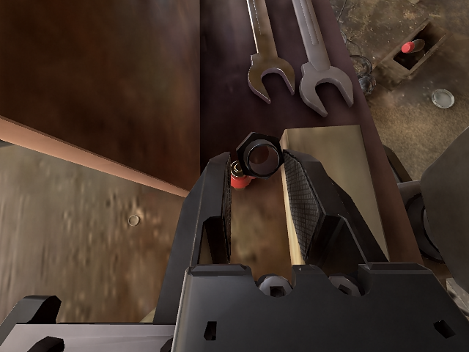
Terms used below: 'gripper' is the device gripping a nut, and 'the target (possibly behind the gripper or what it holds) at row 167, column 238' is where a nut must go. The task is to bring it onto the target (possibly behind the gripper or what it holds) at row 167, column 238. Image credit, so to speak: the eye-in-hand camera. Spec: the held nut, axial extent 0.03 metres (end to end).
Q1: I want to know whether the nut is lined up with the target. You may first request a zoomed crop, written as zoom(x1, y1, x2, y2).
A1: zoom(200, 100, 300, 200)
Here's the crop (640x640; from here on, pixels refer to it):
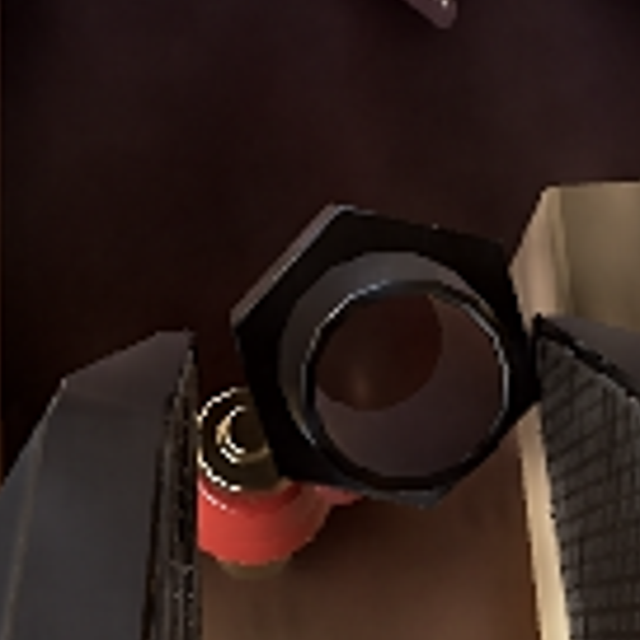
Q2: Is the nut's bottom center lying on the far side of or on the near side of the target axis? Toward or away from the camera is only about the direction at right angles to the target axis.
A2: Far side
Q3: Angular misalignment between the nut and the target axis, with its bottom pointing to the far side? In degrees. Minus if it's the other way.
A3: 27
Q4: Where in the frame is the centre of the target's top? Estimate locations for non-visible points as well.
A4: [247, 428]
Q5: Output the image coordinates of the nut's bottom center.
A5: [370, 339]
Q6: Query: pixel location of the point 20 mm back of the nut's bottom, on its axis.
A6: [393, 369]
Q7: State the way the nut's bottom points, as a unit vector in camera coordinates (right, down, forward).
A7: [0.02, -0.22, 0.98]
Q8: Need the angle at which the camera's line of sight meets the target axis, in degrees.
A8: 17
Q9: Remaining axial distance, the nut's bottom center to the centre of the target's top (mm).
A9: 9.9 mm
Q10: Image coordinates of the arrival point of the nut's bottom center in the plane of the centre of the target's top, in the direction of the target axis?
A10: [362, 375]
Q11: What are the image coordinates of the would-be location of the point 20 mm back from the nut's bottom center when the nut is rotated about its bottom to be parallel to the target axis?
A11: [390, 245]
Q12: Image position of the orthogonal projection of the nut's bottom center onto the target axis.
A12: [246, 396]
